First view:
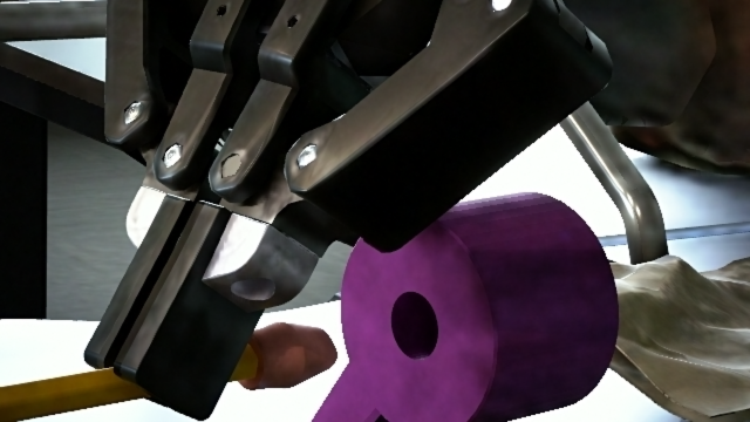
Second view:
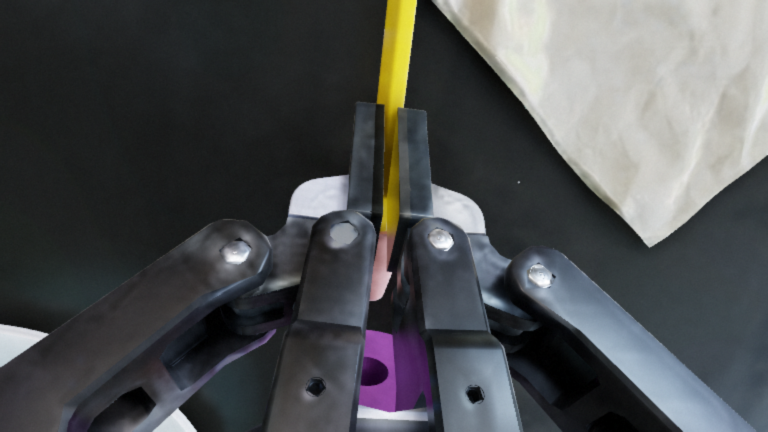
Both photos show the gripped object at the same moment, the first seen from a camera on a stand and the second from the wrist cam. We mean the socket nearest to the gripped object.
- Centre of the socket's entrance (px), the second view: [365, 370]
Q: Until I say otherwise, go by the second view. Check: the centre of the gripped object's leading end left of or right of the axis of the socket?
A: Left
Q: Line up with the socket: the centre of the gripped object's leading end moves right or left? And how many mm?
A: 2 mm right
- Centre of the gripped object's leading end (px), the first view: [330, 346]
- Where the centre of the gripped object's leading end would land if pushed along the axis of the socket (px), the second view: [359, 369]
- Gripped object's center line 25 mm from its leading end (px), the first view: [235, 363]
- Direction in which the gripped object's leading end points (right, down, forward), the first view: [0.74, -0.10, 0.66]
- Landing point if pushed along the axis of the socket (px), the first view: [419, 328]
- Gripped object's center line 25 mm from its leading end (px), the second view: [377, 217]
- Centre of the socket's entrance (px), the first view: [414, 325]
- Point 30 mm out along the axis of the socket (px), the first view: [307, 347]
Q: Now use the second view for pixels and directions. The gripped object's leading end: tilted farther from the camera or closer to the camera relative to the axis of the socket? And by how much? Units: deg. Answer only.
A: 1.3° farther
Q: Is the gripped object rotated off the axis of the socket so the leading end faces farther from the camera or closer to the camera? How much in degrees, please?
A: 1.3° farther
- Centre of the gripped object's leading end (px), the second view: [368, 297]
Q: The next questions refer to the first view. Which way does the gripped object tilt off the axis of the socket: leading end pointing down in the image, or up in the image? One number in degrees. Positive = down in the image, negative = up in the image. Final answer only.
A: 1.2
